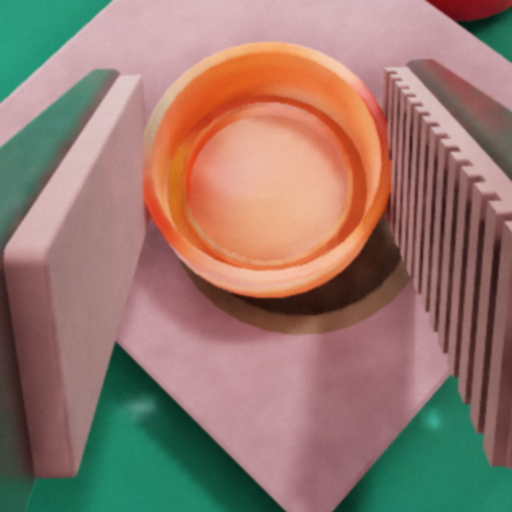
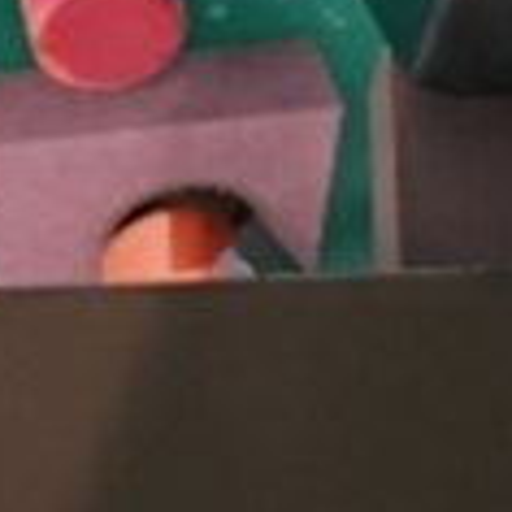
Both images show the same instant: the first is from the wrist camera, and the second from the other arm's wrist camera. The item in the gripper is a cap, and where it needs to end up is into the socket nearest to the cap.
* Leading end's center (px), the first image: (266, 189)
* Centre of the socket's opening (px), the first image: (299, 201)
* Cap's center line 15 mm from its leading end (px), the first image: (269, 153)
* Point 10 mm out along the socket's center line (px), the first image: (299, 178)
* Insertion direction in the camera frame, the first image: [0.07, 0.32, 0.95]
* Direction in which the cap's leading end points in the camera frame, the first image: [0.00, 0.30, 0.95]
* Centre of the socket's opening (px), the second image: (184, 232)
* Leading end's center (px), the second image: (169, 252)
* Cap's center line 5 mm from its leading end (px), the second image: (176, 271)
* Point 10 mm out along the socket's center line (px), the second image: (196, 272)
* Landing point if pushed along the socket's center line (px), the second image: (166, 240)
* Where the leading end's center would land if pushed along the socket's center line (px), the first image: (267, 196)

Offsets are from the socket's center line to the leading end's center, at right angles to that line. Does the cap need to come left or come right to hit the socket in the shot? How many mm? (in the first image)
Right, 4.7 mm

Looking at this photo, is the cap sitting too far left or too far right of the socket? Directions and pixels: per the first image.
It's sitting too far left.

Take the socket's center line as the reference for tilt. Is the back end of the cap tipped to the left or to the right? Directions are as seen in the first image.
right

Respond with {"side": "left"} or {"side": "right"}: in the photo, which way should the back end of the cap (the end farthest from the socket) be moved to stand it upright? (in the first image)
{"side": "left"}

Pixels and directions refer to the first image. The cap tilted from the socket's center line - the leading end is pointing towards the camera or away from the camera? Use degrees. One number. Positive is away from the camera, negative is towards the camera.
+1

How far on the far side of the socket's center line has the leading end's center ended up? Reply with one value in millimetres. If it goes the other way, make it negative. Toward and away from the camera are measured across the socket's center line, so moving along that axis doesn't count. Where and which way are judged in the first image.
+1.2

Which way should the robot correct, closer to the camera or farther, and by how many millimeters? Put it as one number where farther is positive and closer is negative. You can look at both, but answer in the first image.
-1.2 mm
